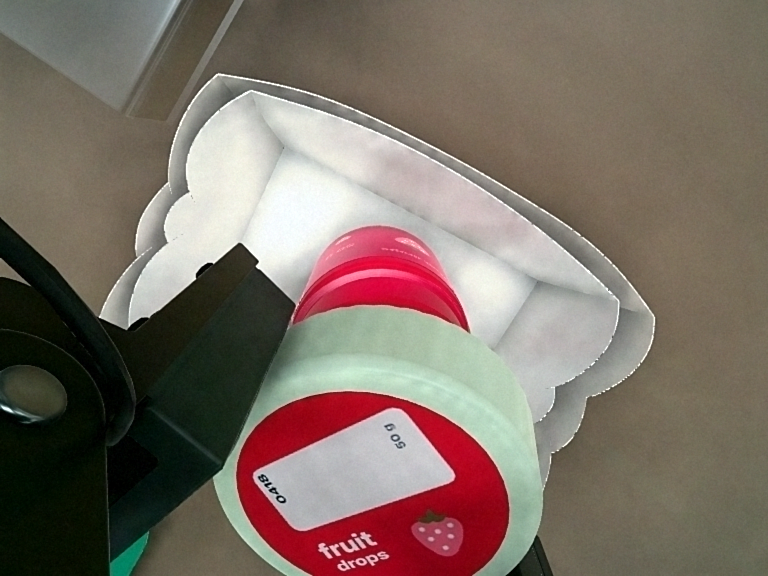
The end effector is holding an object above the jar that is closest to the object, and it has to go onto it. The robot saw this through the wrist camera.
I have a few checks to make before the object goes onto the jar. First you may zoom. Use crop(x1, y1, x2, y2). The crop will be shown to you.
crop(200, 126, 650, 576)
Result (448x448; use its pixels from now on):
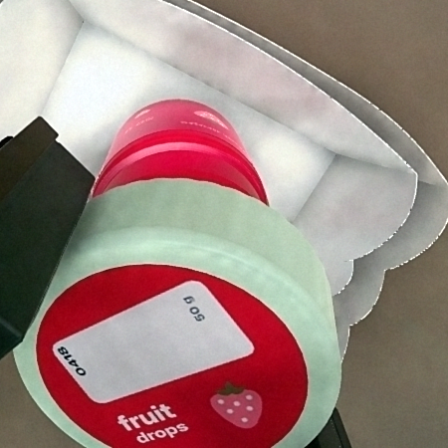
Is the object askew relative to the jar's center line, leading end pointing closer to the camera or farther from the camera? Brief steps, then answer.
If it were straight, the object would be seen about 33° from end-on
It's seen about 42° from end-on
Its rear end leans 42 - 33 = 9° farther from the camera, so its leading end points closer to the camera
Answer: Closer
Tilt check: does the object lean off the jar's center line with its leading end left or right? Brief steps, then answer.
Leading end at (183, 303)
10 mm back along its center line: (175, 342)
If it were straight, that would be at (185, 335)
The difference has a component of 10.5 px left
At about 5.71 px/mm, that's 10.5 / 5.71 = 1.8 mm
Its rear end leans asin(1.8 / 10) = 10° that way, so its leading end points right
Answer: Right
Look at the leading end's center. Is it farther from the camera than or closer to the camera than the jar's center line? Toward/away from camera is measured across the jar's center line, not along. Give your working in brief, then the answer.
Leading end at (183, 303), jar at (180, 262)
Gap along the axis ≈ 24.6 mm
Pushed straight on, it lands at (180, 245)
Its miss has a component of 16.6 px closer to the camera
Scale that way ≈ 3.74 px/mm
Offset = 16.6 / 3.74 = 4.4 mm
Answer: Closer
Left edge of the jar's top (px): (82, 267)
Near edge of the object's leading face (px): (173, 176)
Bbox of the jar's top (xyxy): [83, 169, 278, 345]
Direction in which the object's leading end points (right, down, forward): [0.15, -0.43, 0.89]
